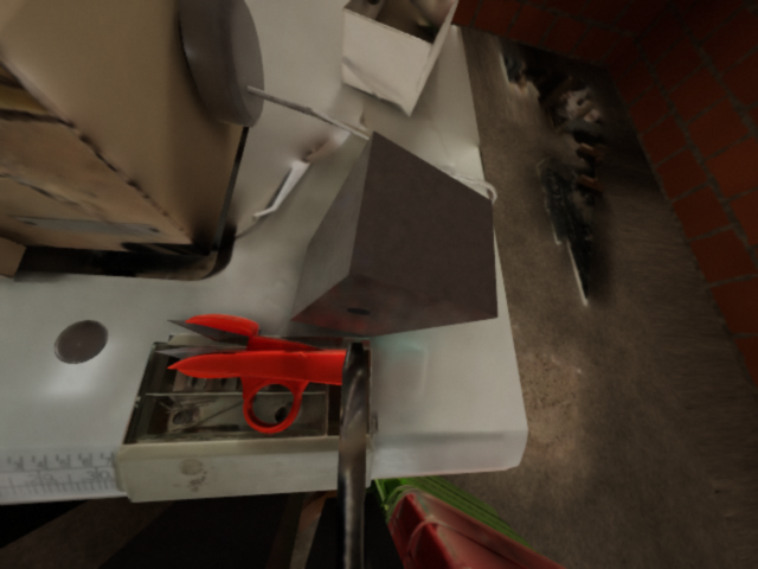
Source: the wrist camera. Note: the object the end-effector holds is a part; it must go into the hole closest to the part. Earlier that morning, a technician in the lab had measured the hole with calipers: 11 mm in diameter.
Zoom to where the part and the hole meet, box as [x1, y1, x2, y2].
[280, 280, 440, 440]
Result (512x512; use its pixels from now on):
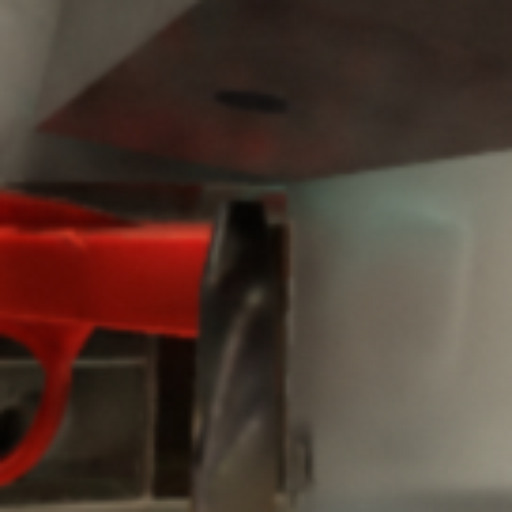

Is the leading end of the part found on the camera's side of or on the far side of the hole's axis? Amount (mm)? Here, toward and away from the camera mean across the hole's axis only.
Hard to tell from this view: somewhere between 6 mm to the camera's side and 4 mm to the far side. A closer look or another angle would help.

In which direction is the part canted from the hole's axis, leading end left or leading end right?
Left

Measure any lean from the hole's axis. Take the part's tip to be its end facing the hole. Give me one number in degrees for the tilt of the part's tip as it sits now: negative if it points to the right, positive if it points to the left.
+7°
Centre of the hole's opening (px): [253, 102]
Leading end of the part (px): [240, 203]
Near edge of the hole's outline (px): [255, 92]
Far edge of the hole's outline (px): [252, 111]
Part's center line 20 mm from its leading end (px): [236, 371]
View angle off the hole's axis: 77°
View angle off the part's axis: 84°
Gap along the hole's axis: 13 mm
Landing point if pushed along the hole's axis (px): [255, 105]
